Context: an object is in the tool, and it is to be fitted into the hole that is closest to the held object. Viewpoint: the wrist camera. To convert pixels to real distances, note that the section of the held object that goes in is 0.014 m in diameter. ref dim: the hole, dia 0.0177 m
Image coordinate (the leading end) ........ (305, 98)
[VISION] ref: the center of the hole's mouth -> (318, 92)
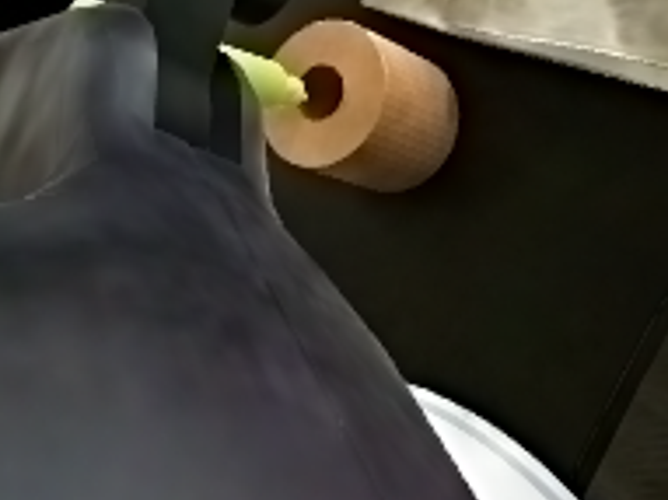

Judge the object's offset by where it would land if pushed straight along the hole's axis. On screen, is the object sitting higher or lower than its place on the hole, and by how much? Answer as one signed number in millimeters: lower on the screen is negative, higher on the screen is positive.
-3.0 mm
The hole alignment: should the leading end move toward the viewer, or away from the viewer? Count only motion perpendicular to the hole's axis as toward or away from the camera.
Toward
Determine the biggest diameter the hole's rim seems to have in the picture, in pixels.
58 px
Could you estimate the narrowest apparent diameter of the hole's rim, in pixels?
47 px
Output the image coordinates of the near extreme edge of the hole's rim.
(341, 101)
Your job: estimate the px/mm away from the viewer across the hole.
2.6
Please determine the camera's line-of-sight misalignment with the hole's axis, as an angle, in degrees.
39°
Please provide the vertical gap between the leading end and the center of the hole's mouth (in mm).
1.6 mm
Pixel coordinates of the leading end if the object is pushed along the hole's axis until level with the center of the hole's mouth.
(309, 99)
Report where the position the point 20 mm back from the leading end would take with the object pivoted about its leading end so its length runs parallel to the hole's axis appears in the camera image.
(263, 81)
